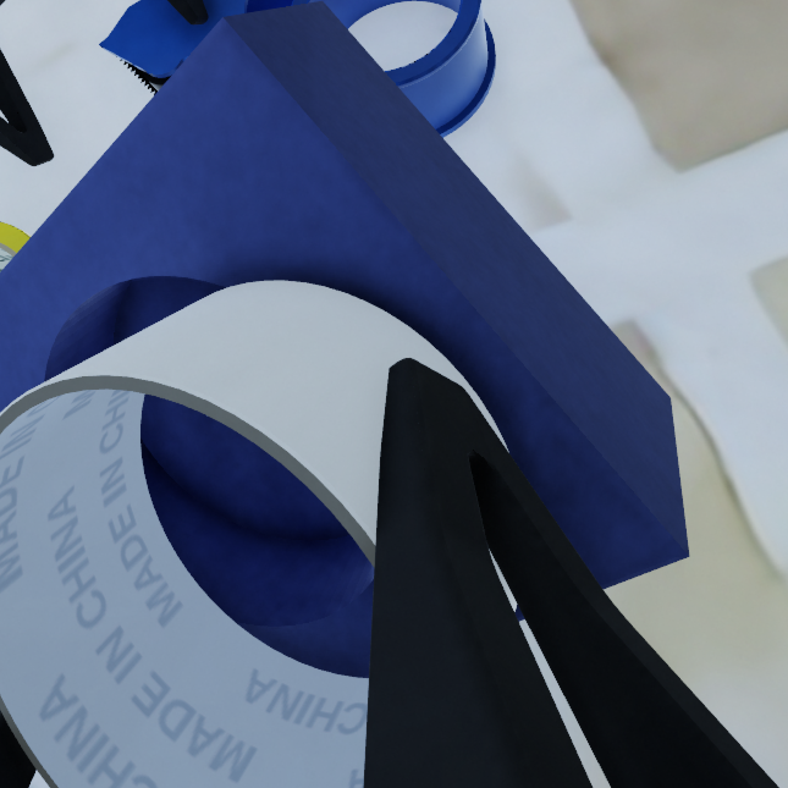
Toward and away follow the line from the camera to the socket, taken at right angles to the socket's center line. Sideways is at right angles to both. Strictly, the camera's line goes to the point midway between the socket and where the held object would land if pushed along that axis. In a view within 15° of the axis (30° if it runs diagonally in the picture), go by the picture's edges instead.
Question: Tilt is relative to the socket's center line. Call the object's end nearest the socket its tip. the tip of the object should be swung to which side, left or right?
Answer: left
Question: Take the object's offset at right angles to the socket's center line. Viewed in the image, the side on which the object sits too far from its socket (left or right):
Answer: Right
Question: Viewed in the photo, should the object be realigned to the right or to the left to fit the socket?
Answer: Left
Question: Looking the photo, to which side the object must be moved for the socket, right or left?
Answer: Left
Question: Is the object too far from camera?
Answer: No
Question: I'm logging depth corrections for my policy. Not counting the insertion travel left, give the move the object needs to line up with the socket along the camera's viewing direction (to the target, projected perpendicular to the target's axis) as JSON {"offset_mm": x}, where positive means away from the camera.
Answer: {"offset_mm": 17}
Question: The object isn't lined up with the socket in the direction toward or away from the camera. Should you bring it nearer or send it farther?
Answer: Farther
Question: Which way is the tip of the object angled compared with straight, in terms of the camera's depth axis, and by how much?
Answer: Away from the camera, 4°
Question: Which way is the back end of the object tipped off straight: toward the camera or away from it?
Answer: The back end is tipped toward the camera.
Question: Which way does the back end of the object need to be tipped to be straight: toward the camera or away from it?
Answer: The back end needs to be tipped away from the camera.
